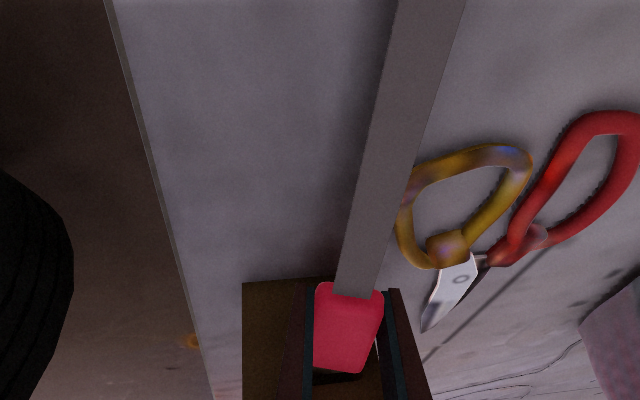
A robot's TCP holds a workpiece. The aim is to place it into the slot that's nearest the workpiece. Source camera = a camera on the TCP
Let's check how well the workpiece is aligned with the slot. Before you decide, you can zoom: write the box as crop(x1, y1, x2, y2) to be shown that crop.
crop(250, 230, 420, 400)
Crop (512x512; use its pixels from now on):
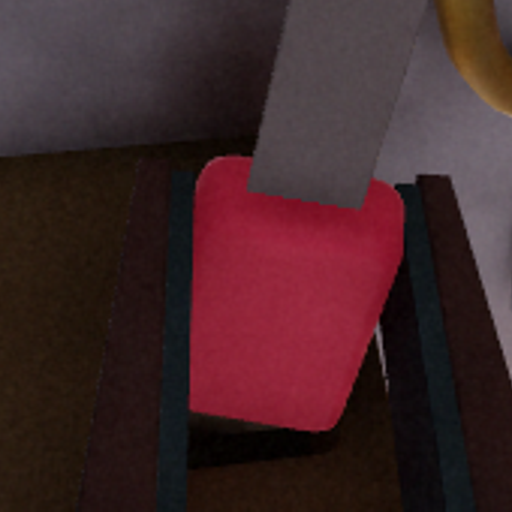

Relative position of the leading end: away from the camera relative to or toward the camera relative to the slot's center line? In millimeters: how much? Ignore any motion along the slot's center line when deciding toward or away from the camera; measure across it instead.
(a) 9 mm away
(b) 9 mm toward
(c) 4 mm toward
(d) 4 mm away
d

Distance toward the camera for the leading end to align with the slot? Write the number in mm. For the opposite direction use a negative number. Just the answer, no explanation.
4

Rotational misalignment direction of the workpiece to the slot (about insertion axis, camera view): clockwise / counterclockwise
clockwise

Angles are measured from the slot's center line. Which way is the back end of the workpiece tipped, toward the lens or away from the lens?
Away from the lens

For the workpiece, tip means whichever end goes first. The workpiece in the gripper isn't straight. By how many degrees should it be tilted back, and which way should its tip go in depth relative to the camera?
7°, tip away from the camera

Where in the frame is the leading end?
[253, 393]

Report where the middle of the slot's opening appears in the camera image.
[247, 420]

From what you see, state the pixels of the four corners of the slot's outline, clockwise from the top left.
[153, 389], [329, 370], [343, 451], [161, 473]

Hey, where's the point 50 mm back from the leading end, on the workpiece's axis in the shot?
[295, 229]

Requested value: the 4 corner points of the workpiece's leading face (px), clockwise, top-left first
[182, 350], [330, 375], [326, 438], [173, 412]

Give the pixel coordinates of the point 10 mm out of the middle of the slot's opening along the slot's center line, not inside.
[252, 401]

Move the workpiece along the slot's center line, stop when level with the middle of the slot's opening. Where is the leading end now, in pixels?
[252, 395]

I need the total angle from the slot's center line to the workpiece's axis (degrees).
7 deg
